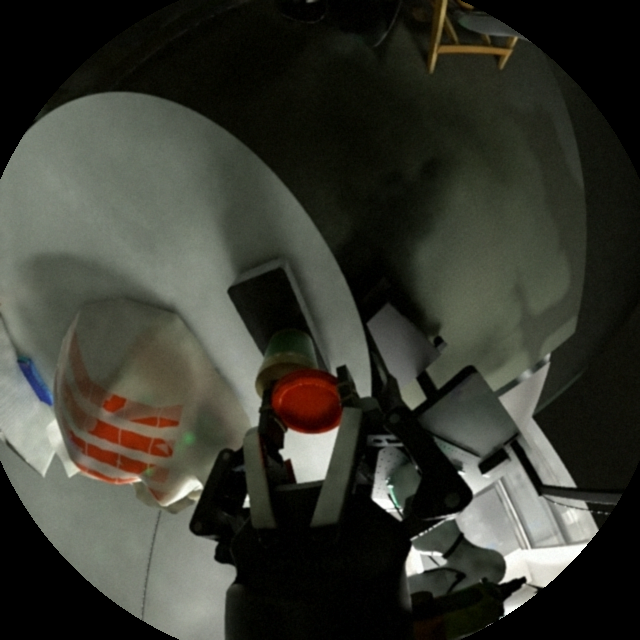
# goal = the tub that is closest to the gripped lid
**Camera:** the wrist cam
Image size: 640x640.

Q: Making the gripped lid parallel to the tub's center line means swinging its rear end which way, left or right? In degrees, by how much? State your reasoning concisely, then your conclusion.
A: Leading end at (310,401)
10 mm back along its center line: (309,411)
If it were straight, that would be at (311,413)
The difference has a component of 1.8 px left
At about 1.61 px/mm, that's 1.8 / 1.61 = 1.1 mm
Its rear end leans asin(1.1 / 10) = 6° that way, so its leading end points right
Answer: Right, 6 deg

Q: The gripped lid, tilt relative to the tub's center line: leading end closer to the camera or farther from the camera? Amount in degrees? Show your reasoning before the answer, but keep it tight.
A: If it were straight, the gripped lid would be seen about 48° from end-on
It's seen about 40° from end-on
Its rear end leans 48 - 40 = 8° closer to the camera, so its leading end points farther from the camera
Answer: Farther, 8 deg

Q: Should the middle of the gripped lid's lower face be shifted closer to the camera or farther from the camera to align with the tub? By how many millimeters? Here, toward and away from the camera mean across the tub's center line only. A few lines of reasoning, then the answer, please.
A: Leading end at (310,401), tub at (288,388)
Gap along the axis ≈ 9.8 mm
Pushed straight on, it lands at (310,391)
Its miss has a component of 2.4 px farther from the camera
Scale that way ≈ 1.02 px/mm
Offset = 2.4 / 1.02 = 2.4 mm
Answer: Closer, 2.4 mm

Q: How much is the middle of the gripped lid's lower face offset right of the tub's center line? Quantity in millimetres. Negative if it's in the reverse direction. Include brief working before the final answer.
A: Leading end at (310,401), tub at (288,388)
Gap along the axis ≈ 9.8 mm
Pushed straight on, it lands at (310,391)
Its miss has a component of 21.1 px right
Scale that way ≈ 1.47 px/mm
Offset = 21.1 / 1.47 = 14.4 mm
Answer: +14.4
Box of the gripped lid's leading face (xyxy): [271, 368, 350, 428]
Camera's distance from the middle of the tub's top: 16.6 cm
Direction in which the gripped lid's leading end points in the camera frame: [0.03, -0.34, 0.94]
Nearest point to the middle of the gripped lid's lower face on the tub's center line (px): (288,399)
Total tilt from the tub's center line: 11 deg
